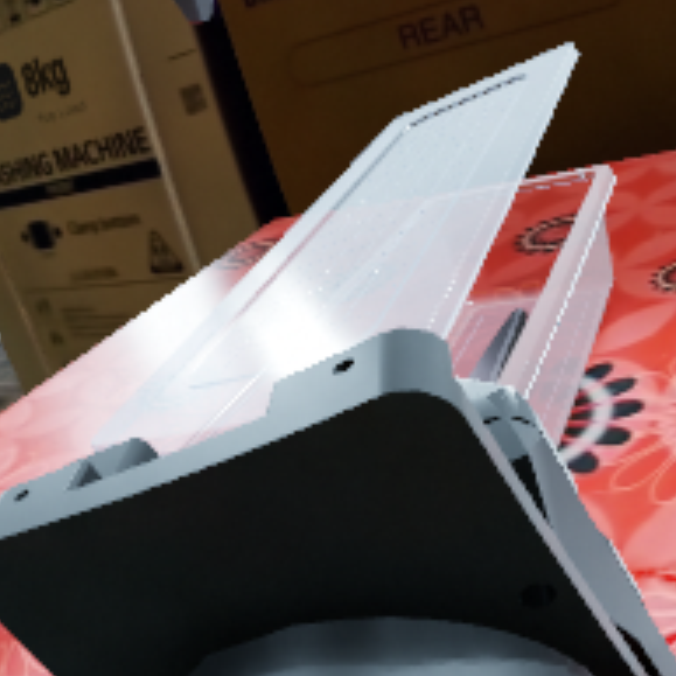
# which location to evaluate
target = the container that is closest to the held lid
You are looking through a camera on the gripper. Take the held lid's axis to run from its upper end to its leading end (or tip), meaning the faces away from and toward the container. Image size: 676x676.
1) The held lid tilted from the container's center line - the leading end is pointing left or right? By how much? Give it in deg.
right, 10.8 degrees
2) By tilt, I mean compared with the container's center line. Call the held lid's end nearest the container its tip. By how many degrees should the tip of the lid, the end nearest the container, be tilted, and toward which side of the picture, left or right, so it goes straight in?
10.8° to the left
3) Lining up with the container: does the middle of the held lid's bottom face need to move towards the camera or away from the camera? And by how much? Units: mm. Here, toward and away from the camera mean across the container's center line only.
Can't tell exactly from this view: probably between 11.0 mm towards and 5.0 mm away. A closer look or another angle would help.
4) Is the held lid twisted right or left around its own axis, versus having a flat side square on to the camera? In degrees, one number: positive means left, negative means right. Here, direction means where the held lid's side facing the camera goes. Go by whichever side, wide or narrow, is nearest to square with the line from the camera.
30.6
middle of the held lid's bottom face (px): [401, 208]
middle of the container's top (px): [432, 297]
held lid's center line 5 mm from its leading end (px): [395, 197]
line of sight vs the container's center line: 67.5 degrees
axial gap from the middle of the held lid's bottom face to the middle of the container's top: 40.8 mm
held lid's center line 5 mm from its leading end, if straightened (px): [397, 196]
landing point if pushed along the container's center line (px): [431, 297]
